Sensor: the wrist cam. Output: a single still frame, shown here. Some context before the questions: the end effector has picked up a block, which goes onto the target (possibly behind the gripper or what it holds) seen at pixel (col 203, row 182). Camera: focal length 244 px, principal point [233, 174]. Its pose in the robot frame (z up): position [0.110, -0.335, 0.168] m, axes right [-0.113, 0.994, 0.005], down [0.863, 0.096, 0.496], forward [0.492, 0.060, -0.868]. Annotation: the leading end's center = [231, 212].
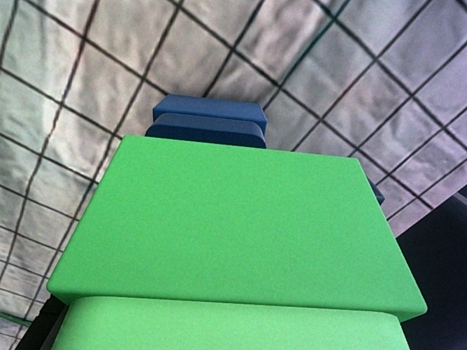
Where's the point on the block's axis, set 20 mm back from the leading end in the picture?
[230, 268]

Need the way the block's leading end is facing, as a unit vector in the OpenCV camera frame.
[0.02, -0.73, 0.68]

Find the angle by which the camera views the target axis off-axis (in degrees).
32

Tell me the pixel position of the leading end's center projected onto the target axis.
[192, 239]

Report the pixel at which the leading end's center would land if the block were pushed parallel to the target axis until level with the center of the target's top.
[232, 160]

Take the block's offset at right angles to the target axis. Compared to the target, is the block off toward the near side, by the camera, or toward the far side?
Toward the near side, 15.0 mm.

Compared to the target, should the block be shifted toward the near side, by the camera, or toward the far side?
Toward the far side, 15.0 mm.

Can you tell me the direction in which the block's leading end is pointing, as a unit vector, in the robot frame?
[-0.30, -0.01, -0.95]

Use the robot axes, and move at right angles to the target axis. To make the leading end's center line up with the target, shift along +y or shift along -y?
-y

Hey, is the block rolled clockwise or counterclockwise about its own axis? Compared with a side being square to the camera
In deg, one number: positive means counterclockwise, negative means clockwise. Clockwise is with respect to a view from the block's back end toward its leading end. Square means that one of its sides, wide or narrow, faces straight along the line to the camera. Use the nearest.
-5

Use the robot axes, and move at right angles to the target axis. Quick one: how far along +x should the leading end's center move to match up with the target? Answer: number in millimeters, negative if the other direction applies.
14.8

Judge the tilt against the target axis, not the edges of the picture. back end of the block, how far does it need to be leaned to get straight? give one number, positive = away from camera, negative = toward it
-18°

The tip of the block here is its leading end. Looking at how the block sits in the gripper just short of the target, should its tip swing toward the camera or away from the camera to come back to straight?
Its tip should swing 18° away from the camera.

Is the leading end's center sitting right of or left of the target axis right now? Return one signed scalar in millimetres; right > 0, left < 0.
13.2

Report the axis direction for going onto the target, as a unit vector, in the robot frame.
[0.00, 0.00, -1.00]
